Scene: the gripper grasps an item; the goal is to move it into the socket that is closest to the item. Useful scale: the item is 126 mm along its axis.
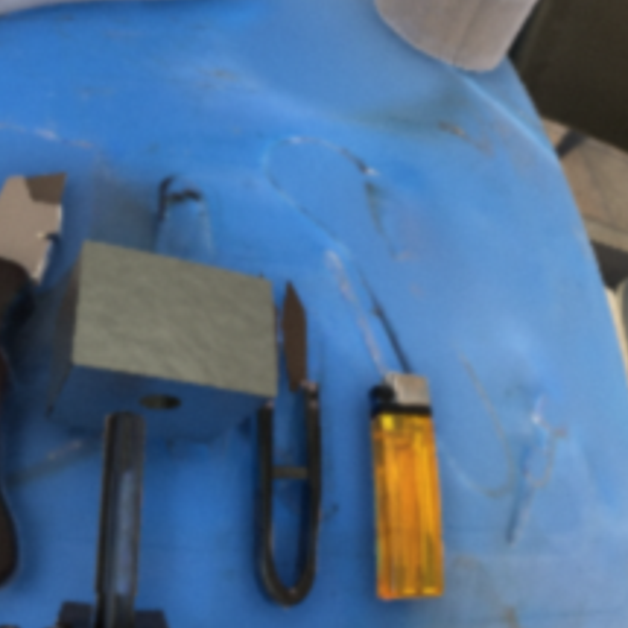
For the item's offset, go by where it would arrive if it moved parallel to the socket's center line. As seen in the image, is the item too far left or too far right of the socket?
Too far left
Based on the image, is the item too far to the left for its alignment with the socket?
Yes
